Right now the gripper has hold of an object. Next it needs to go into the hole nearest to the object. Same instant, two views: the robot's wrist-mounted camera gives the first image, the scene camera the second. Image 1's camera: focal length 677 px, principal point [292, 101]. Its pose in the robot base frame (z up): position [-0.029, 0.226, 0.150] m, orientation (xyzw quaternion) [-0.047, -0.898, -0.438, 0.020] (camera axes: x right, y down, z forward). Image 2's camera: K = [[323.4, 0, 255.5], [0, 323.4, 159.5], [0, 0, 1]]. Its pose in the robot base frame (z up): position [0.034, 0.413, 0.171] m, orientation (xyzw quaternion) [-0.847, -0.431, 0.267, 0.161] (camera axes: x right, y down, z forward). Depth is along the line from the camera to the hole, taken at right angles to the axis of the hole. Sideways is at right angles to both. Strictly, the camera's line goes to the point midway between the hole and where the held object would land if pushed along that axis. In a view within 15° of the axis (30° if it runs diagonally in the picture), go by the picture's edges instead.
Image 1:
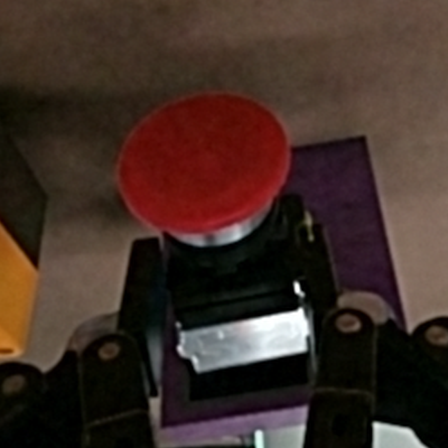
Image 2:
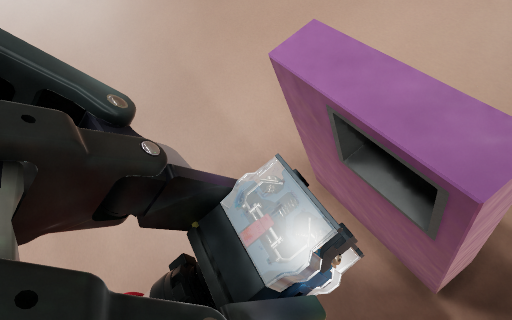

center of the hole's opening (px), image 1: [245, 344]
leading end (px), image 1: [248, 319]
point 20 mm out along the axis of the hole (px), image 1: [232, 323]
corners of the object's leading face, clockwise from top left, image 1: [193, 287], [292, 269], [308, 354], [198, 375]
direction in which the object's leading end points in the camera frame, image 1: [0.09, 0.71, 0.70]
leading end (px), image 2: [324, 201]
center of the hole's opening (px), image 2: [380, 172]
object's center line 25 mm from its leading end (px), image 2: [264, 251]
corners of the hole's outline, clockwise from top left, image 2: [332, 112], [437, 189], [427, 232], [343, 161]
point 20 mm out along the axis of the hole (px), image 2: [331, 212]
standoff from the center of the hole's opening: 19.0 mm
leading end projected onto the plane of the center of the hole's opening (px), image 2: [369, 164]
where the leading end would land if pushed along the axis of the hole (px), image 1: [259, 340]

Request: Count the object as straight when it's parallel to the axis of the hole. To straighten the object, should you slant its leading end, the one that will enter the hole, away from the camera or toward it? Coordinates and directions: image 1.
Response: away

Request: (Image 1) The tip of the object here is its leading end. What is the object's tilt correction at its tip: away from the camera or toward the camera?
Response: The tip needs 6° away from the camera.

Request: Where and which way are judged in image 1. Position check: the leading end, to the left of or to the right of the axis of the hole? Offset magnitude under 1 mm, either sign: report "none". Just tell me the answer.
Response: right

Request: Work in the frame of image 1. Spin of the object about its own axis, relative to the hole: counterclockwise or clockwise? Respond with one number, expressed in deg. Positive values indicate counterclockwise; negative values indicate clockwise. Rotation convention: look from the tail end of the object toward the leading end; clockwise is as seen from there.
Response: 3

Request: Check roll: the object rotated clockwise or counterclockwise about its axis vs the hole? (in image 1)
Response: counterclockwise

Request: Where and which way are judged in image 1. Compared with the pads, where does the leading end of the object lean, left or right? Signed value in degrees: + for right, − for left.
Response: 5

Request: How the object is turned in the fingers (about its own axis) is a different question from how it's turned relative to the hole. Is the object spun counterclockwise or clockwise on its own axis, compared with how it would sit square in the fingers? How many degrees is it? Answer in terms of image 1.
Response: 3° counterclockwise
